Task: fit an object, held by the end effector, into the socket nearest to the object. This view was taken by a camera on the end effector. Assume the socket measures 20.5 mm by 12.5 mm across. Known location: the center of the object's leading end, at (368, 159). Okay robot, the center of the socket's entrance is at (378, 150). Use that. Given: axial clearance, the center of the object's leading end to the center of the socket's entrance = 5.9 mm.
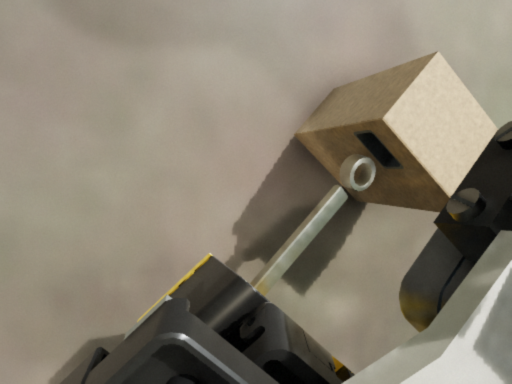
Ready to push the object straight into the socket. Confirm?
No. Roll the object 18° anticlockwise, as seen from its rear end. Then push it straight in.

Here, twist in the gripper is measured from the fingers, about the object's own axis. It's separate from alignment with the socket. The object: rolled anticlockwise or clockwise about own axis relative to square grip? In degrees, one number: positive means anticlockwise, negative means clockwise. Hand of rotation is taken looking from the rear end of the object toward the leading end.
-19
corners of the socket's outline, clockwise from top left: (355, 134), (371, 132), (402, 166), (384, 166)
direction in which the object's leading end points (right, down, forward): [0.66, -0.73, 0.16]
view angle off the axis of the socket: 65°
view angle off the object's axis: 68°
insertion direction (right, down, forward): [0.64, -0.74, 0.17]
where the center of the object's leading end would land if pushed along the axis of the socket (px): (376, 149)
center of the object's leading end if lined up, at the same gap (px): (369, 160)
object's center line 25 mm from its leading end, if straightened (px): (332, 203)
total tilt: 1°
